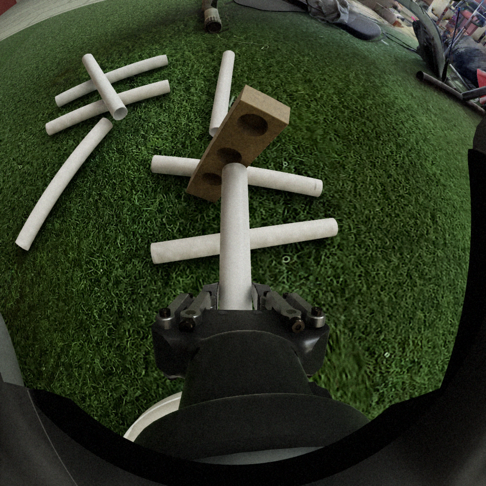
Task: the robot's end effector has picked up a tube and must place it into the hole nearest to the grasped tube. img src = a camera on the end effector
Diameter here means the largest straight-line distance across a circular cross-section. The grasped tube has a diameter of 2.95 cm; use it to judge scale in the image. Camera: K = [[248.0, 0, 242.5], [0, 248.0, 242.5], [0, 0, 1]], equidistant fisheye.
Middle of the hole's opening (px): (228, 156)
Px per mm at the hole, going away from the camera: 0.5
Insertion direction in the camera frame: [0.18, -0.93, 0.33]
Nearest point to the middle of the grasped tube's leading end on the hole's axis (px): (227, 160)
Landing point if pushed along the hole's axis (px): (235, 167)

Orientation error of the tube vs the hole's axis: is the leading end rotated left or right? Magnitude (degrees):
10° left

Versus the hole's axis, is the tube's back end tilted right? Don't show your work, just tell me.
Yes

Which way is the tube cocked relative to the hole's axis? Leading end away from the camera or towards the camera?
Away

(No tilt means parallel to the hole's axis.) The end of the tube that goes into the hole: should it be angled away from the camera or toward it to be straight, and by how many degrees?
Toward the camera, 8°

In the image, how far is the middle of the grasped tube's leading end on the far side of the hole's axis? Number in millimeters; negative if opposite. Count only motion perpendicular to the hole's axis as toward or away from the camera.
17.1

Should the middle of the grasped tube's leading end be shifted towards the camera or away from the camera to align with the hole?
Towards
